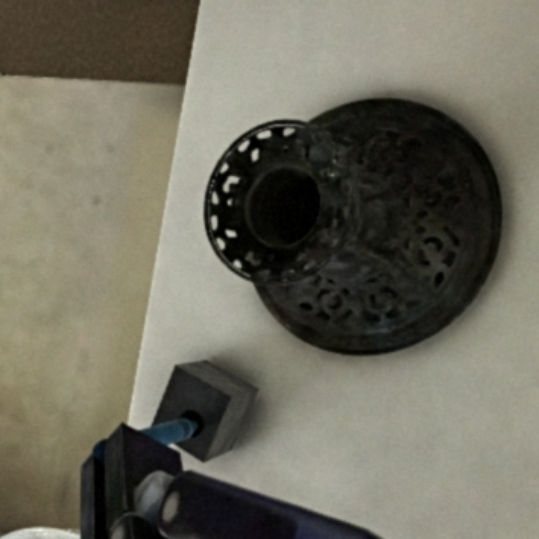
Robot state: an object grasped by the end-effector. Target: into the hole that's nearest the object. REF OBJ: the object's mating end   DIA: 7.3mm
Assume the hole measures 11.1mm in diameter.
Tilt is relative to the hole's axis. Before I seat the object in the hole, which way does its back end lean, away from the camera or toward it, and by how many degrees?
Toward the camera, by 11 degrees.
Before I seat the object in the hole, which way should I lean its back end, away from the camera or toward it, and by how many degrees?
Away from the camera, by 11 degrees.
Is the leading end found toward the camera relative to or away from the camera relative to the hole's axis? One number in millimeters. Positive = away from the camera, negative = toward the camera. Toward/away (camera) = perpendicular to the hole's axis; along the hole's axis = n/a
-1
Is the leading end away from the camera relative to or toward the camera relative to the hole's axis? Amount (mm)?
1 mm toward
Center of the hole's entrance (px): x=190, y=423
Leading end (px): x=193, y=425
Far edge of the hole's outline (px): x=179, y=427
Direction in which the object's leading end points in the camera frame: [0.33, 0.00, 0.94]
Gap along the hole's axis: 0 mm
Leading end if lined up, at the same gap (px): x=190, y=423
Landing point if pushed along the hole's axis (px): x=194, y=425
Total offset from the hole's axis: 2 mm
